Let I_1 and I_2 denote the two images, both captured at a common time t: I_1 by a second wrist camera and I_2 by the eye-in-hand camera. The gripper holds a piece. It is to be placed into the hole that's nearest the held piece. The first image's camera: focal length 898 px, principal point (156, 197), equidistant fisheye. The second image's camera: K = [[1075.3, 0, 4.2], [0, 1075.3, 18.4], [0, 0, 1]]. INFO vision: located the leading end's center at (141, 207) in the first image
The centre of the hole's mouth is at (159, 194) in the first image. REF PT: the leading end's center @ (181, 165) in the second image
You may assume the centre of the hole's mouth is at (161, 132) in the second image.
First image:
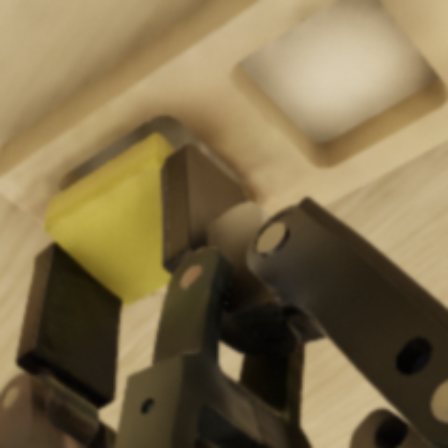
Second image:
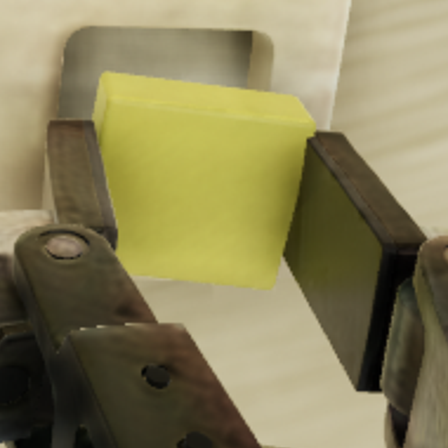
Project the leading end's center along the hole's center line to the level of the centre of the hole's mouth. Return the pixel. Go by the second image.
(170, 151)
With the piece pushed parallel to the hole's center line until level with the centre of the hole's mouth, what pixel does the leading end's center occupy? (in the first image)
(143, 190)
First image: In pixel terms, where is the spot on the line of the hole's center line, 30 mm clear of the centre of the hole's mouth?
(150, 294)
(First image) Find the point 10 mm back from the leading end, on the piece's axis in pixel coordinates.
(140, 236)
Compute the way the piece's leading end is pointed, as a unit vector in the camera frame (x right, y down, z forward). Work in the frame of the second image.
[-0.03, -0.32, 0.95]
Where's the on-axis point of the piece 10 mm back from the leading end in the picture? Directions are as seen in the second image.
(193, 195)
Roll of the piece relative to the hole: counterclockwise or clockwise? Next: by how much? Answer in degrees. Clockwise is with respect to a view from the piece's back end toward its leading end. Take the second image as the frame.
clockwise, 4°
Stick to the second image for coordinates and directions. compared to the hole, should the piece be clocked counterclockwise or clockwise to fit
counterclockwise
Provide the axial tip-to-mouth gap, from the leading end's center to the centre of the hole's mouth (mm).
5.8 mm
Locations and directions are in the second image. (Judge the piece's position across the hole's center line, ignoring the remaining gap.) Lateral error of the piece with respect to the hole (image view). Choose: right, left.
Right
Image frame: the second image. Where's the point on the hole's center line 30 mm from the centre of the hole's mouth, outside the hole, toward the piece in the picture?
(224, 213)
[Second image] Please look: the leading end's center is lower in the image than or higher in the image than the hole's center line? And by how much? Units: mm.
lower, 3.4 mm
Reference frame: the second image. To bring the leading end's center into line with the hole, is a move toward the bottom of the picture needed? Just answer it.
no
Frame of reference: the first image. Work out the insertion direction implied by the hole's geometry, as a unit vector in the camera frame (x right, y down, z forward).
[0.06, -0.70, 0.71]
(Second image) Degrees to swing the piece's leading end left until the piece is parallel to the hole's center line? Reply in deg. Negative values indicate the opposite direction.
+7
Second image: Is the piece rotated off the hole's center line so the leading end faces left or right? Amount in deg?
right, 7°
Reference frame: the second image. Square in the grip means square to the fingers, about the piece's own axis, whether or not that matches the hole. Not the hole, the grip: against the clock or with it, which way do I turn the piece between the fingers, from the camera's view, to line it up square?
against
